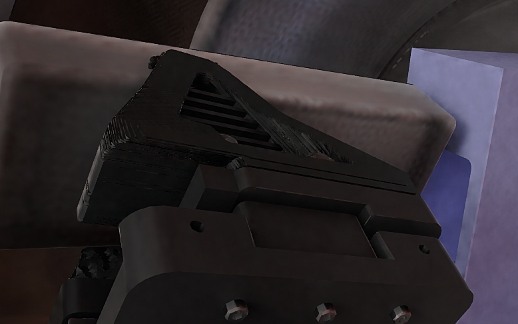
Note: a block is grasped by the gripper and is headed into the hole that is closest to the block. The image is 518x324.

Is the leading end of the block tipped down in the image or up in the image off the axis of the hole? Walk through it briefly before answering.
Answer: Leading end at (410, 162)
50 mm back along its center line: (306, 156)
If it were straight, that would be at (297, 168)
The difference has a component of 10.3 px up in the image
At about 2.8 px/mm, that's 10.3 / 2.8 = 3.7 mm
Its tail end leans asin(3.7 / 50) = 4° that way, so its leading end points down in the image
So: down

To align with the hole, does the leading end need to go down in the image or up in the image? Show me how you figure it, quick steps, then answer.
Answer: Leading end at (410, 162), hole at (434, 219)
Gap along the axis ≈ 12.9 mm
Pushed straight in, it lands at (435, 161)
Its miss has a component of 58.4 px up in the image
Scale that way ≈ 2.43 px/mm
Offset = 58.4 / 2.43 = 24.0 mm
So: down

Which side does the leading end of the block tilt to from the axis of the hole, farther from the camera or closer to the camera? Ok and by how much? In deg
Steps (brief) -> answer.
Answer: If it were straight, the block would be seen about 54° from end-on
It's seen about 47° from end-on
Its tail end leans 54 - 47 = 7° closer to the camera, so its leading end points farther from the camera
So: 7° farther

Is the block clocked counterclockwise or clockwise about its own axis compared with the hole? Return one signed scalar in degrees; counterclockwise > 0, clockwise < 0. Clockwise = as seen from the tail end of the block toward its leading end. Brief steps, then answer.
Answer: Across its leading end, its midline runs from (383, 215) to (438, 103)
Matched to the hole, that would run from (395, 225) to (425, 96)
So it's rolled about 17° clockwise
So: -17

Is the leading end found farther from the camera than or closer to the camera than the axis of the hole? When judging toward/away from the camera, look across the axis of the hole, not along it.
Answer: closer

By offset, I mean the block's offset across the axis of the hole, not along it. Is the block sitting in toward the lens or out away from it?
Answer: in
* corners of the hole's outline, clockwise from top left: (421, 139), (472, 161), (448, 303), (402, 269)
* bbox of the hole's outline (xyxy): [402, 139, 472, 303]
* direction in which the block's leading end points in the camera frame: [0.81, 0.03, 0.59]
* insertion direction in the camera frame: [0.87, -0.05, 0.48]
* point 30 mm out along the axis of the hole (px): (373, 226)
